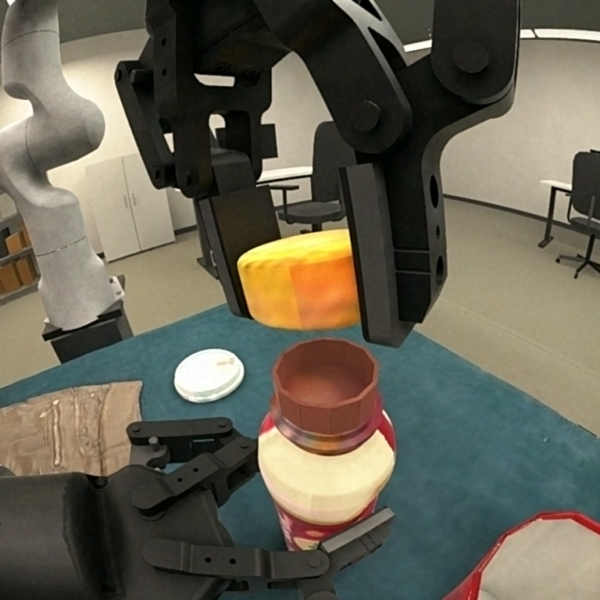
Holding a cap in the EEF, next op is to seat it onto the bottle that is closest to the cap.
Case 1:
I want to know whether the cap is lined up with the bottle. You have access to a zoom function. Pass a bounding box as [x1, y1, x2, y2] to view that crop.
[260, 230, 500, 470]
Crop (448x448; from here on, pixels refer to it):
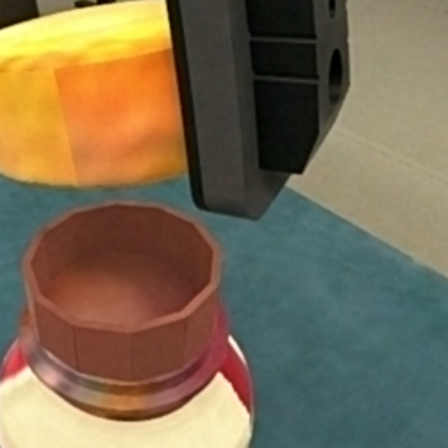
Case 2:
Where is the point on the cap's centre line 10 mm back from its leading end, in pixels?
(105, 66)
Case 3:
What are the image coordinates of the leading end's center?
(117, 132)
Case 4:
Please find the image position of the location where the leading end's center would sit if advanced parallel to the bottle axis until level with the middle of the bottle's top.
(122, 255)
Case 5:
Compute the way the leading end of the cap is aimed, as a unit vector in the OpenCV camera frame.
[0.19, 0.92, 0.36]
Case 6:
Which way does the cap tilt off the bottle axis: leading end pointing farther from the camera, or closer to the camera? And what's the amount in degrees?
6 degrees closer
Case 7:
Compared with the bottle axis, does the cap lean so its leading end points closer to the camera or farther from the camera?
Closer
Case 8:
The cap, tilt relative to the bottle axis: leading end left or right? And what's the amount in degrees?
7 degrees right
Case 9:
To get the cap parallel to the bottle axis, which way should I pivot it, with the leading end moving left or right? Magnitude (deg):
7 degrees left
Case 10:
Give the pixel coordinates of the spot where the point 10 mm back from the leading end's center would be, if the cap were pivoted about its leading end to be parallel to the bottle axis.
(114, 68)
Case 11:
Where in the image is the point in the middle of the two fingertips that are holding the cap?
(107, 124)
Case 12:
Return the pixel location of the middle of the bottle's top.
(122, 257)
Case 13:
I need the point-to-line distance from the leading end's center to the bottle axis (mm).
0.4
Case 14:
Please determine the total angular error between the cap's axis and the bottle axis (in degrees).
9
